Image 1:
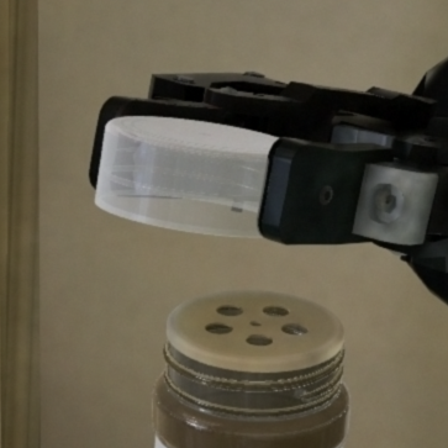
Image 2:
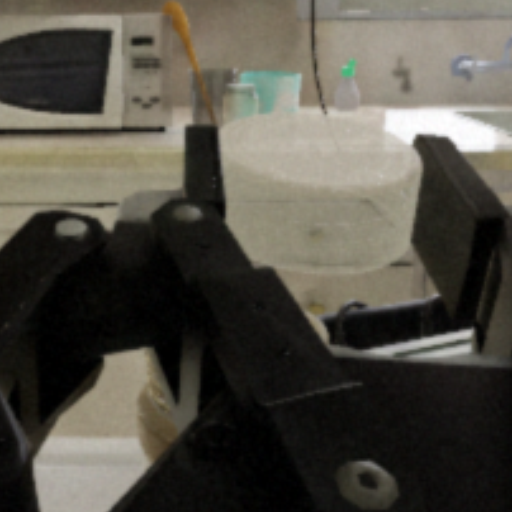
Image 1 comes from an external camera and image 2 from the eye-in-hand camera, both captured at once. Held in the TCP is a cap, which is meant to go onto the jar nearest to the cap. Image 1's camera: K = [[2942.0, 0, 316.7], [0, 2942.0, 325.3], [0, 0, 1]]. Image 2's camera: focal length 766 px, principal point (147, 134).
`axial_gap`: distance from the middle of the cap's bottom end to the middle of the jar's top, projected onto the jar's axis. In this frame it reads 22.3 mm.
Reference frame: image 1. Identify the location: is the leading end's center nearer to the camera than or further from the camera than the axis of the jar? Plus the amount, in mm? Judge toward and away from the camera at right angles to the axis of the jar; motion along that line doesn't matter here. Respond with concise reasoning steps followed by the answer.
Image 1: leading end at (193, 215), jar at (255, 322)
Image 2: leading end at (306, 221), jar at (236, 326)
Let g be the gap along the axis, d the offset away from image 1's camera, and s the offset to the right in image 1
s ≈ -14.8 mm
In image 1 it looks 23.0 mm out along the axis: 0.91 g + 0.41 d + 0.01 s = 23.0
In image 2 it looks 15.4 mm across the axis (right is positive): 0.7 d - 0.71 s = 15.4
Solving: g = 22.3 mm, d = 7.0 mm
So: further, 7.0 mm
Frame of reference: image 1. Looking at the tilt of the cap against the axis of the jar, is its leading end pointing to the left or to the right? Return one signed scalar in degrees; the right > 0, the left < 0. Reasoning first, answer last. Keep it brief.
Leading end at (193, 215)
10 mm back along its center line: (199, 171)
If it were straight, that would be at (194, 173)
The difference has a component of 4.6 px to the right
At about 4.56 px/mm, that's 4.6 / 4.56 = 1.0 mm
Its rear end leans asin(1.0 / 10) = 6° that way, so its leading end points to the left
So: -6
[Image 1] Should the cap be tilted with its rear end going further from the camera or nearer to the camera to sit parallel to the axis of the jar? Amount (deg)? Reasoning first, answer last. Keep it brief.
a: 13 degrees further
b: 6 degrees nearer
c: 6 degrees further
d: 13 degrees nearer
Leading end at (193, 215)
10 mm back along its center line: (199, 171)
If it were straight, that would be at (194, 173)
The difference has a component of 3.6 px further from the camera
At about 1.66 px/mm, that's 3.6 / 1.66 = 2.2 mm
Its rear end leans asin(2.2 / 10) = 13° that way, so its leading end points nearer to the camera
So: d
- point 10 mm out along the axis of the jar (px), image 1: (257, 281)
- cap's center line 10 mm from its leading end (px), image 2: (311, 180)
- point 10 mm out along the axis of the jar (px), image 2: (236, 282)
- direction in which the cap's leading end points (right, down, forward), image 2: [-0.03, 0.93, 0.36]
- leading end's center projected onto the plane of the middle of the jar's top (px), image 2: (305, 318)
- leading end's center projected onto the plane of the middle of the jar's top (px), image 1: (189, 307)
